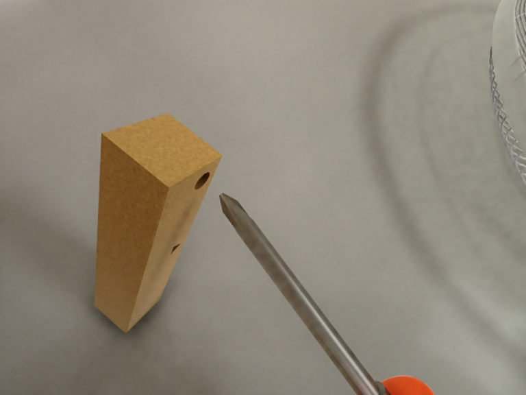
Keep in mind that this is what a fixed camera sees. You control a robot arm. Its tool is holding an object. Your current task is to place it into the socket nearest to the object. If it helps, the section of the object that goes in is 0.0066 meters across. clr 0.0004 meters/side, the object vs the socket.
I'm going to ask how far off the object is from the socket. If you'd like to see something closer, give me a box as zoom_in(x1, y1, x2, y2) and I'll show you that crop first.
zoom_in(180, 140, 320, 280)
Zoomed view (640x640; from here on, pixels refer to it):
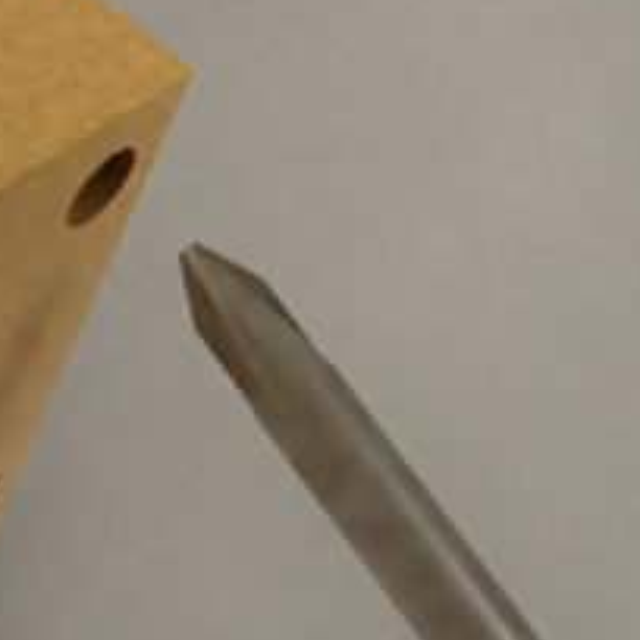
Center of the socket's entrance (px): [101, 188]
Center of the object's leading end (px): [188, 249]
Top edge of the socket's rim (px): [134, 148]
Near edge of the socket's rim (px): [88, 177]
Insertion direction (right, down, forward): [-0.79, -0.61, 0.10]
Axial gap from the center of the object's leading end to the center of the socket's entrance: 8.4 mm
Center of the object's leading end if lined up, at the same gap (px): [189, 257]
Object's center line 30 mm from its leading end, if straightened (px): [521, 513]
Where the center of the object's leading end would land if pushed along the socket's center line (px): [99, 178]

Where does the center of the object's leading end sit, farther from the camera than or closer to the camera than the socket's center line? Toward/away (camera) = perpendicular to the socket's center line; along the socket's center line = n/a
Closer

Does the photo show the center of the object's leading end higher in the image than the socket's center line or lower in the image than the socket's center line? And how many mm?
Higher, 0.4 mm

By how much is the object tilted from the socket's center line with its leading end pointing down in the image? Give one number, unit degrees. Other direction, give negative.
-14.5

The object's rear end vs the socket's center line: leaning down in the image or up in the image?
Down
